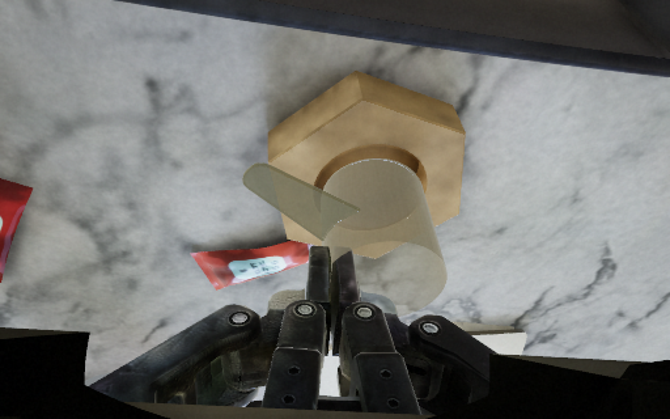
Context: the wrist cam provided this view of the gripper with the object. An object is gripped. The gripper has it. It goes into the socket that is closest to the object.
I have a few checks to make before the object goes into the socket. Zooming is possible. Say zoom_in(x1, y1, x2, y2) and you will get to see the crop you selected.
zoom_in(250, 110, 490, 350)
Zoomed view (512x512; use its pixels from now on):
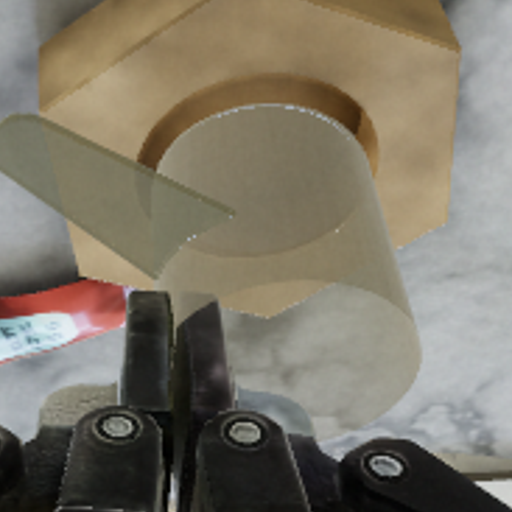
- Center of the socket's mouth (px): (257, 172)
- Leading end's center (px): (260, 183)
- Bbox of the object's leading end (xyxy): [153, 99, 367, 257]
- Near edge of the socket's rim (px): (236, 76)
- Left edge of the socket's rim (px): (138, 198)
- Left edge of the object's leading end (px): (155, 202)
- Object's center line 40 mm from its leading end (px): (283, 336)
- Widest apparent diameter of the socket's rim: 247 px
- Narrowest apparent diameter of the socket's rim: 180 px
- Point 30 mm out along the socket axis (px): (281, 279)
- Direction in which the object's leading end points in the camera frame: [-0.05, -0.69, 0.72]
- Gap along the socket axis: 0.0034 m
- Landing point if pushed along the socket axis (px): (257, 172)
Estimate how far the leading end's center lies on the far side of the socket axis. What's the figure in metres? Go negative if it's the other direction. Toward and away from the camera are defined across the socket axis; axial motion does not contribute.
0.0000
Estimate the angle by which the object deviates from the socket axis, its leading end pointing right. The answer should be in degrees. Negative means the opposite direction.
2.6
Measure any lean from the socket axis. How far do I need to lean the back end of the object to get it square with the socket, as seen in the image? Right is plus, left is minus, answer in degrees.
2.6°
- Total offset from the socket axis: 0.0000 m
